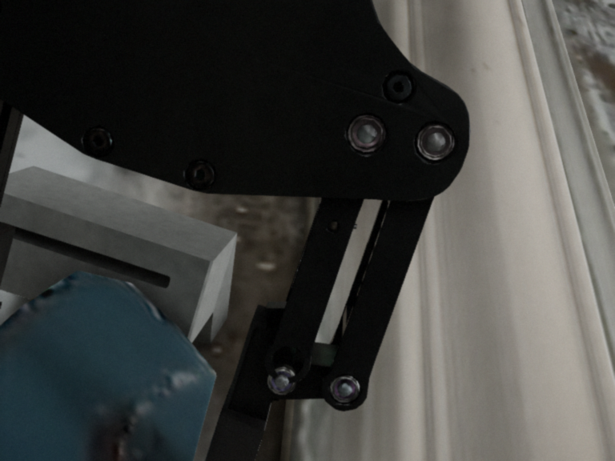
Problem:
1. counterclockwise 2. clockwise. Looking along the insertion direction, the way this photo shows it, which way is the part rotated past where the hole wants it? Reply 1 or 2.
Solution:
2
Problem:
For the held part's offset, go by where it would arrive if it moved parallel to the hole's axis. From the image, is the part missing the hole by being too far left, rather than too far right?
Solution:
No
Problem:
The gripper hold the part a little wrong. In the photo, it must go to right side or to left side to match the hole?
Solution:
Left side
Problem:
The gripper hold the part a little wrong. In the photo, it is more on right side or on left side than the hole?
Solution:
Right side
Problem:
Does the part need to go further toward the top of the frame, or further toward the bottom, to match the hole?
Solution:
Further toward the top
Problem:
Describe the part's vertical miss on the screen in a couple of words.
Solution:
Too far down
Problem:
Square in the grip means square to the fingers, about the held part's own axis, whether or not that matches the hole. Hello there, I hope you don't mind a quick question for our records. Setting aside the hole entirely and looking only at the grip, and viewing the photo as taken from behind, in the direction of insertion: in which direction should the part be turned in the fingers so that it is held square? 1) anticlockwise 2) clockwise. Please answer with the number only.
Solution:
1
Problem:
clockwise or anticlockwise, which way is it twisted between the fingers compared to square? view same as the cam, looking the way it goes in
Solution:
clockwise
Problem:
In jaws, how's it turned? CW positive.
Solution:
+29°
